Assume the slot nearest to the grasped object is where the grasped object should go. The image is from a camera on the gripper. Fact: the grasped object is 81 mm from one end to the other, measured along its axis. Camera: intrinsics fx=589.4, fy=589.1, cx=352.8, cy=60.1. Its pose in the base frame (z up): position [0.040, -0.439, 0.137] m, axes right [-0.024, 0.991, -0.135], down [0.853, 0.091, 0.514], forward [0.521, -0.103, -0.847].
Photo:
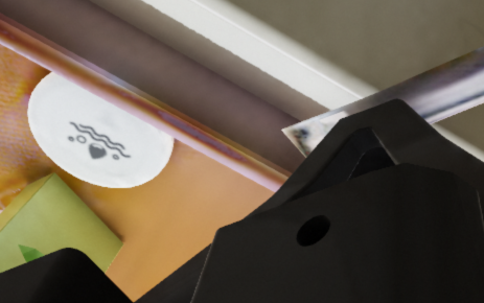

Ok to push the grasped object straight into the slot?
No. Shift the grasped object 0.8 mm toward the bottom of the picture and 5.4 mm nearer to the camera. Then guide it straight in.
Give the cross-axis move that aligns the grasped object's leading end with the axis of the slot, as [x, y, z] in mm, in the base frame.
[-1.8, -1.2, 5.1]
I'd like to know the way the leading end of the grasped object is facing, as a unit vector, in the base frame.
[0.54, -0.84, 0.02]
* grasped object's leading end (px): (299, 153)
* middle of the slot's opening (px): (40, 262)
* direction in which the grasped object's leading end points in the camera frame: [-0.85, 0.39, 0.35]
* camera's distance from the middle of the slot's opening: 21.2 cm
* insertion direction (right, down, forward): [-0.84, 0.39, 0.37]
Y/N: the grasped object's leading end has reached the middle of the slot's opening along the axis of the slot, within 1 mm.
no
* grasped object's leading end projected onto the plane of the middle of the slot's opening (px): (54, 254)
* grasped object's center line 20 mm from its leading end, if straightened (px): (366, 125)
